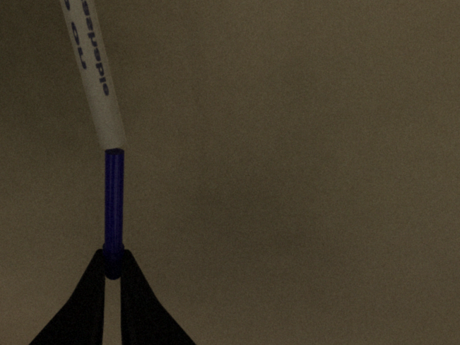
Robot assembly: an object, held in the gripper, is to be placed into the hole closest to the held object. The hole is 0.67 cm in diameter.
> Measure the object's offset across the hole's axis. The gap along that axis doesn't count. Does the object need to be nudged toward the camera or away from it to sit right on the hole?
Away from it

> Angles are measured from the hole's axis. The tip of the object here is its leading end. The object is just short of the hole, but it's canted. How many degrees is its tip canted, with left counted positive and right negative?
-14°
